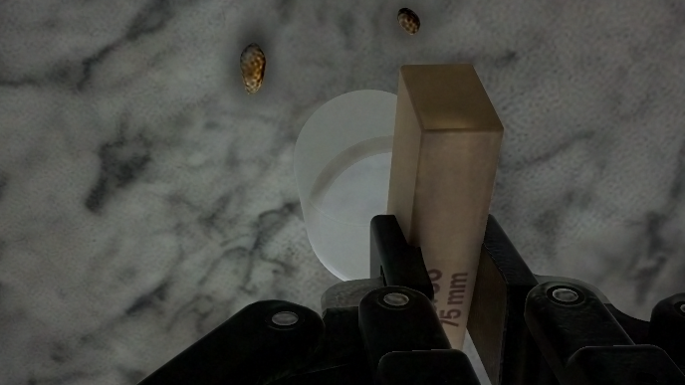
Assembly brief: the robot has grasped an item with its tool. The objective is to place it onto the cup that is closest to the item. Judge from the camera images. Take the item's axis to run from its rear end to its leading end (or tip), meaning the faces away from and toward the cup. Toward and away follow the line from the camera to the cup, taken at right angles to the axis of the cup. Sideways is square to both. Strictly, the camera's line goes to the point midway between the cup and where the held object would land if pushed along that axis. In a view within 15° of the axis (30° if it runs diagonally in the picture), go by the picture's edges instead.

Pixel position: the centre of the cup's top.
(391, 220)
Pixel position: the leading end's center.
(417, 213)
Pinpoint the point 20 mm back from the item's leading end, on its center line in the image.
(435, 273)
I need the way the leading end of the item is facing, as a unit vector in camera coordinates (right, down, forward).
[-0.06, -0.60, 0.80]
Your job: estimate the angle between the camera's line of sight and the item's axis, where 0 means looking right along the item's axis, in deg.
39.4°
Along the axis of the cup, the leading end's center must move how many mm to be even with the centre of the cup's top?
27.6 mm
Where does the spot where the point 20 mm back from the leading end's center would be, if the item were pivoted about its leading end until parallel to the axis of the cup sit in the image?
(438, 252)
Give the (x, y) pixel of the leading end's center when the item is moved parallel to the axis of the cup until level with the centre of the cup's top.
(396, 170)
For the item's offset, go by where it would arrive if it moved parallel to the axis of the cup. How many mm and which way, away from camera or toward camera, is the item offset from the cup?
12.3 mm toward the camera.
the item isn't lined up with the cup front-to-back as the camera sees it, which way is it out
forward, toward the camera
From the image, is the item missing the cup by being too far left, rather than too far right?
No
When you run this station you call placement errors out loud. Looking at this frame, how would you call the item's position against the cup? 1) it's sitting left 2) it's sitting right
2
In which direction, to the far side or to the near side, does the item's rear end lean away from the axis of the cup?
Far side
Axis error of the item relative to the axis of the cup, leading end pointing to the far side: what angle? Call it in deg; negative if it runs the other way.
-12.9
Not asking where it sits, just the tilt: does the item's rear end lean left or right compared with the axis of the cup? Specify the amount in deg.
Left, 6.4°
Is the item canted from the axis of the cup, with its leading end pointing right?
Yes
